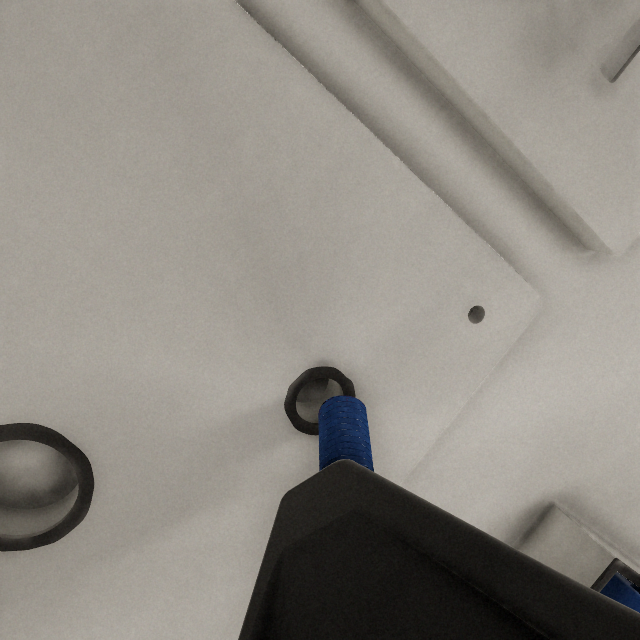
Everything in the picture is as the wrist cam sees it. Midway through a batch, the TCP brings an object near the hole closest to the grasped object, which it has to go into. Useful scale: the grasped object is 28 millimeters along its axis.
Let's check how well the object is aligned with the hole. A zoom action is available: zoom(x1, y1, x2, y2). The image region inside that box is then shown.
zoom(280, 360, 400, 480)
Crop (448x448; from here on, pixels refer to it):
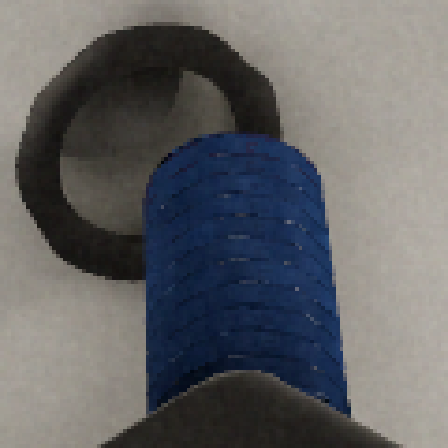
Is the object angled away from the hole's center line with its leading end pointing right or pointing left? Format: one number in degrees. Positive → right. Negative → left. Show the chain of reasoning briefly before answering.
Leading end at (232, 193)
10 mm back along its center line: (244, 354)
If it were straight, that would be at (308, 294)
The difference has a component of 58.4 px left
At about 23.4 px/mm, that's 58.4 / 23.4 = 2.5 mm
Its rear end leans asin(2.5 / 10) = 14° that way, so its leading end points right
=> +14
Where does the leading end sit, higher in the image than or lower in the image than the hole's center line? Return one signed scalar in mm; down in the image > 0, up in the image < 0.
+0.5
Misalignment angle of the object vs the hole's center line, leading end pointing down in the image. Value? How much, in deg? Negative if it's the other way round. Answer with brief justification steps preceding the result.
Leading end at (232, 193)
10 mm back along its center line: (244, 354)
If it were straight, that would be at (308, 294)
The difference has a component of 59.4 px down in the image
At about 22.07 px/mm, that's 59.4 / 22.07 = 2.7 mm
Its rear end leans asin(2.7 / 10) = 16° that way, so its leading end points up in the image
=> -16
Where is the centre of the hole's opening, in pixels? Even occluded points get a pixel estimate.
(152, 156)
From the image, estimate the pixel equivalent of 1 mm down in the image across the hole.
20.0
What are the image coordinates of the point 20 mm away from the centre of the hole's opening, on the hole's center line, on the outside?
(298, 367)
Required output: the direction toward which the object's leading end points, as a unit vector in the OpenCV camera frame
[-0.01, -0.52, 0.85]
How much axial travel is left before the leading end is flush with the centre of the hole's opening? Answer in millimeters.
3.7 mm
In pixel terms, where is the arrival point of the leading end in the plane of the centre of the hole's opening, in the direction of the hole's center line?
(207, 160)
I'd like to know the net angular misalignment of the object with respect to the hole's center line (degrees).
22°
